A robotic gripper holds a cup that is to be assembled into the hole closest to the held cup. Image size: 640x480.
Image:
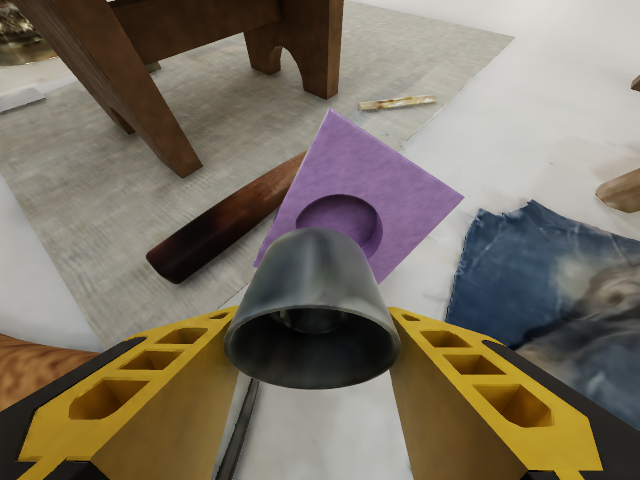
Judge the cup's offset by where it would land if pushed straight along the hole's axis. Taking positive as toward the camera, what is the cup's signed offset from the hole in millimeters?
+3.9 mm
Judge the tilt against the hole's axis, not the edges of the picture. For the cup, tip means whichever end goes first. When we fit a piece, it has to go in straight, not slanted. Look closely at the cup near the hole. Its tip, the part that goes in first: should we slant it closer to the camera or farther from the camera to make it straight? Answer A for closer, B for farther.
B
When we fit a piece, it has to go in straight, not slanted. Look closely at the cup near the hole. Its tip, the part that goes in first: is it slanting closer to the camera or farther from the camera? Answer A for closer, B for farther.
A
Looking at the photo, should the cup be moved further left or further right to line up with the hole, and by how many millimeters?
Further right, 13.7 mm
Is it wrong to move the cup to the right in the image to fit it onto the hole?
No
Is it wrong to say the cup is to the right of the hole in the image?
Yes
